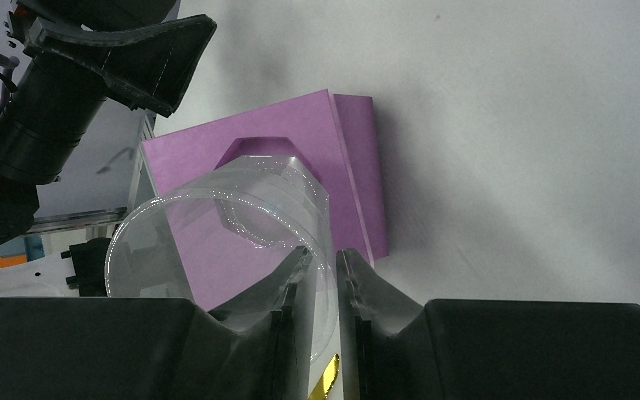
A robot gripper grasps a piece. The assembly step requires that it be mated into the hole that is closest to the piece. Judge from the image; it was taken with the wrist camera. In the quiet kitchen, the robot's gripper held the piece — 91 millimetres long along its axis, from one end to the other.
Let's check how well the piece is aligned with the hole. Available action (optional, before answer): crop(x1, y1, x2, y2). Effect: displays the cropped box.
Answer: crop(120, 90, 410, 380)
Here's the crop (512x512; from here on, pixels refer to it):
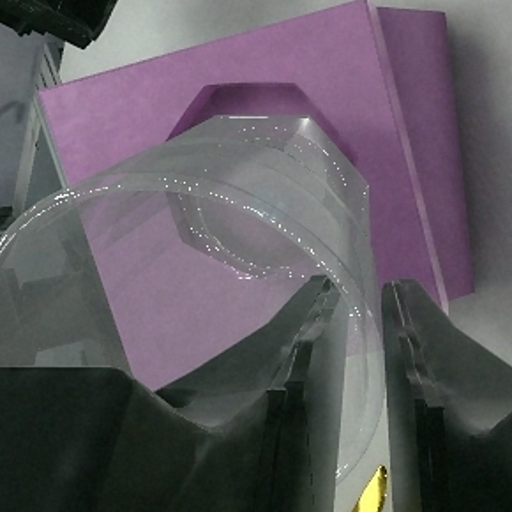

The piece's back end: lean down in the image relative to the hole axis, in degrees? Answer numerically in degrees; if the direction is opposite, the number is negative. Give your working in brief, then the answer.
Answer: Leading end at (270, 203)
50 mm back along its center line: (228, 276)
If it were straight, that would be at (221, 245)
The difference has a component of 32.0 px down in the image
At about 3.75 px/mm, that's 32.0 / 3.75 = 8.5 mm
Its back end leans asin(8.5 / 50) = 10° that way, so its leading end points up in the image
So: 10

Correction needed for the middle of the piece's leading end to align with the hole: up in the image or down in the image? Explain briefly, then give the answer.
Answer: Leading end at (270, 203), hole at (254, 179)
Gap along the axis ≈ 7.8 mm
Pushed straight in, it lands at (275, 198)
Its miss has a component of 19.0 px down in the image
Scale that way ≈ 2.89 px/mm
Offset = 19.0 / 2.89 = 6.6 mm
So: up

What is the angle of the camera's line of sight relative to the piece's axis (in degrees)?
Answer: 26°

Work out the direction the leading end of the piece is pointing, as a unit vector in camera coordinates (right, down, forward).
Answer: [0.10, -0.36, 0.93]

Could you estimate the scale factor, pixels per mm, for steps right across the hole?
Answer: 2.9
